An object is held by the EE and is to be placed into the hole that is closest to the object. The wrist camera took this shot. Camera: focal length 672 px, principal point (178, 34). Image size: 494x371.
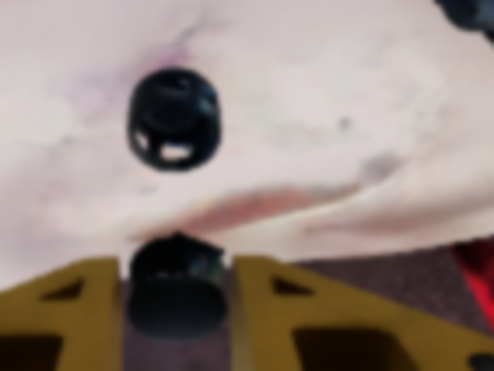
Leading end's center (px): (176, 266)
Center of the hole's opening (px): (174, 139)
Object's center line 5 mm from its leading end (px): (176, 297)
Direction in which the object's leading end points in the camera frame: [-0.01, -0.53, 0.85]
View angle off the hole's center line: 40°
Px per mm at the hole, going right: 5.9
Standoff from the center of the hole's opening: 25 mm
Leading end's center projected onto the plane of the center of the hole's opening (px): (175, 147)
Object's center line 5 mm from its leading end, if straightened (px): (176, 297)

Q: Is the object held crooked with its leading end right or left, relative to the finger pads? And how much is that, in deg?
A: 0°

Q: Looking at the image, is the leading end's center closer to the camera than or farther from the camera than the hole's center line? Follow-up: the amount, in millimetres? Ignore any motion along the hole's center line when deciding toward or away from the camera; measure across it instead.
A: Farther, 2 mm

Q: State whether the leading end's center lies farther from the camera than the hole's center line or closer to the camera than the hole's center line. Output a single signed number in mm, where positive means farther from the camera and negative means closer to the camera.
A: 2

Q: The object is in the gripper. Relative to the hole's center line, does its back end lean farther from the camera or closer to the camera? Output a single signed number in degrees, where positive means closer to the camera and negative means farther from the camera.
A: -1
